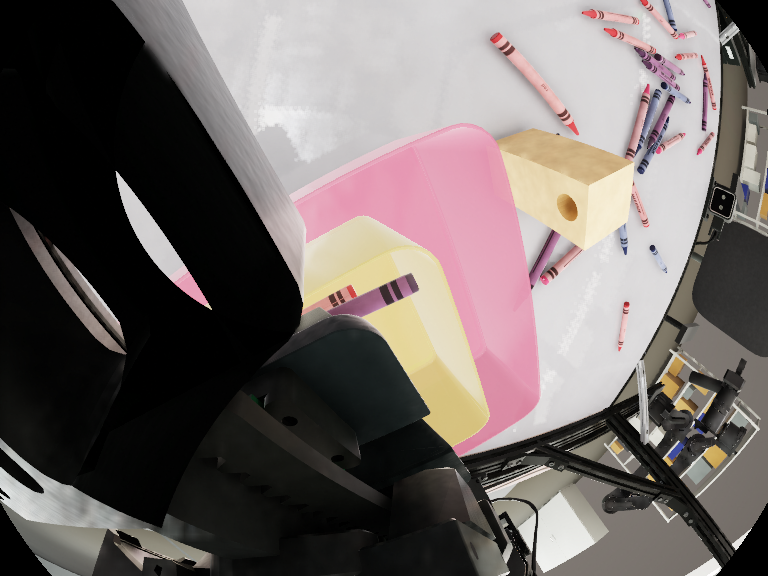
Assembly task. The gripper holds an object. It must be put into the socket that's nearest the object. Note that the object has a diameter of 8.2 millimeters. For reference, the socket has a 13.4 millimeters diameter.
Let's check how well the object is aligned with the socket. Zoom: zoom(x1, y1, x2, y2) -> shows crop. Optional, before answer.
zoom(370, 110, 660, 400)
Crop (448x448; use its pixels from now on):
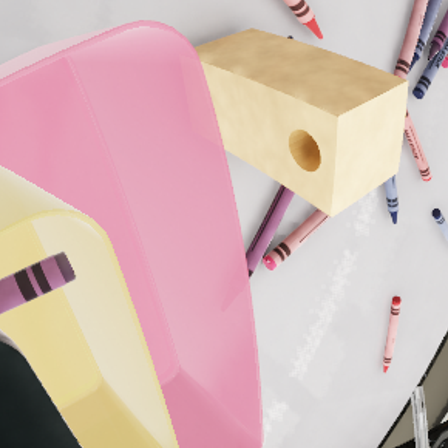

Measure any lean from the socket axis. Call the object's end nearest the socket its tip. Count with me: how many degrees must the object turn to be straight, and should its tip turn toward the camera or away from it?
9 degrees, away from the camera.

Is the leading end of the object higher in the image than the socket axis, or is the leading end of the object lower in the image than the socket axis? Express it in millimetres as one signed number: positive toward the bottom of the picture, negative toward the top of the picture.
-2.1

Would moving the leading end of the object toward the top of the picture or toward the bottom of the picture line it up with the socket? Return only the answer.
Down

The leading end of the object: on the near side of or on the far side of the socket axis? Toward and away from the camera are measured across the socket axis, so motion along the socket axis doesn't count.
Far side
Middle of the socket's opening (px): [304, 150]
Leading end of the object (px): [70, 264]
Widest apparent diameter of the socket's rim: 46 px
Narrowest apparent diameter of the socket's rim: 27 px
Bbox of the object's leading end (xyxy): [64, 250, 77, 278]
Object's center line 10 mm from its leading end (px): [34, 280]
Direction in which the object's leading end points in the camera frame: [0.90, -0.42, -0.11]
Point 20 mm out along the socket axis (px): [257, 175]
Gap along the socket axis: 77.9 mm
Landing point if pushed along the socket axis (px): [294, 148]
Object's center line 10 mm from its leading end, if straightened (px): [35, 282]
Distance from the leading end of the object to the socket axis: 4.3 mm
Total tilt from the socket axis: 9°
